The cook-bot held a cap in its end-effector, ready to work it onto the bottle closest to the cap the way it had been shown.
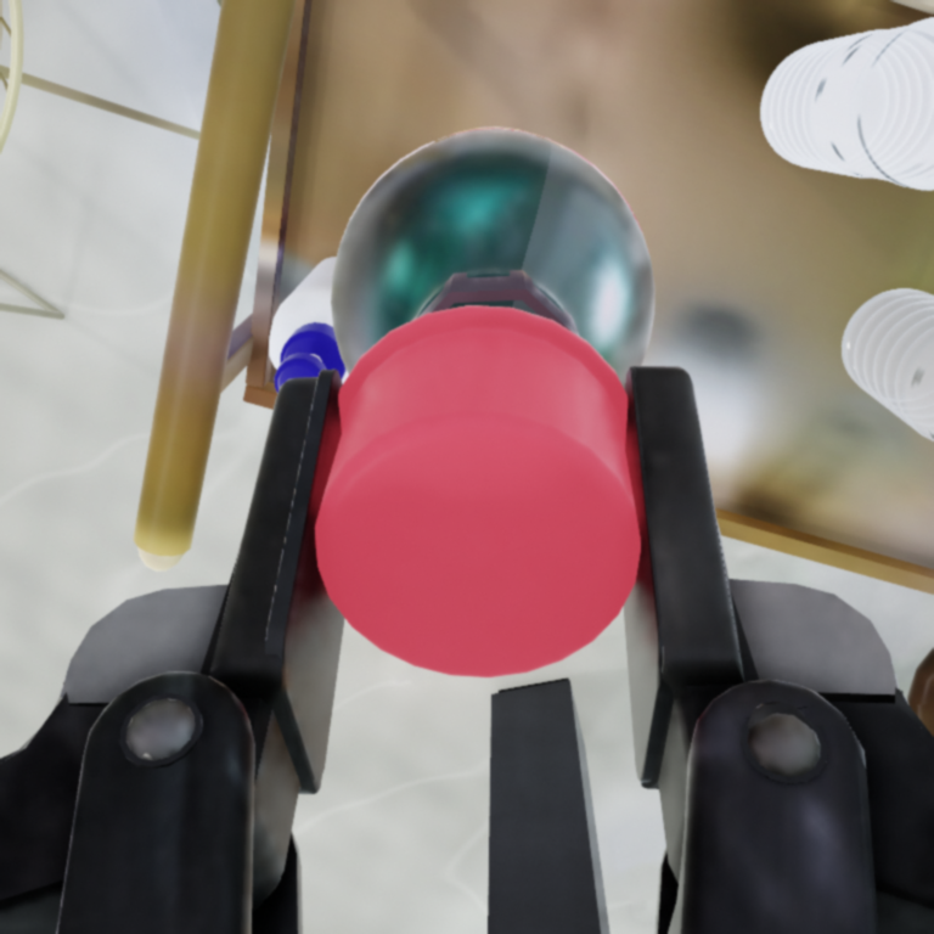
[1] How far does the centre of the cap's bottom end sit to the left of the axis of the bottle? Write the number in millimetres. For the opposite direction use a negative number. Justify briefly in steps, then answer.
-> Leading end at (482, 445), bottle at (492, 381)
Gap along the axis ≈ 27.0 mm
Pushed straight on, it lands at (486, 380)
Its miss has a component of 5.4 px to the left
Scale that way ≈ 7.46 px/mm
Offset = 5.4 / 7.46 = 0.7 mm
Answer: 0.7

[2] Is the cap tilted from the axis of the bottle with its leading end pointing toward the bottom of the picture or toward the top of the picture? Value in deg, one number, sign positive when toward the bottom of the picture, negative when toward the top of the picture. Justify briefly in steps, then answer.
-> Leading end at (482, 445)
20 mm back along its center line: (476, 557)
If it were straight, that would be at (478, 516)
The difference has a component of 43.9 px toward the bottom of the picture
At about 10.15 px/mm, that's 43.9 / 10.15 = 4.3 mm
Its back end leans asin(4.3 / 20) = 12° that way, so its leading end points toward the top of the picture
Answer: -12

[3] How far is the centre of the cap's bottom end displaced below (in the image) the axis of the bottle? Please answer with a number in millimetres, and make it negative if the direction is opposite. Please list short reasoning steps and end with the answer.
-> Leading end at (482, 445), bottle at (492, 381)
Gap along the axis ≈ 27.0 mm
Pushed straight on, it lands at (486, 380)
Its miss has a component of 0.6 px toward the top of the picture
Scale that way ≈ 7.24 px/mm
Offset = 0.6 / 7.24 = 0.1 mm
Answer: -0.1

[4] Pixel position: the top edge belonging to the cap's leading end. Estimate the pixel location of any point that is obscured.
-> (482, 302)

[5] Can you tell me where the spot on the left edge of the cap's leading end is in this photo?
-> (331, 442)

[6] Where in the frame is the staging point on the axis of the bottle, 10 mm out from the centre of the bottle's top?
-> (491, 402)

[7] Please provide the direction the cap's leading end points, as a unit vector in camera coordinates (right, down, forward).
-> [0.04, -0.53, 0.84]
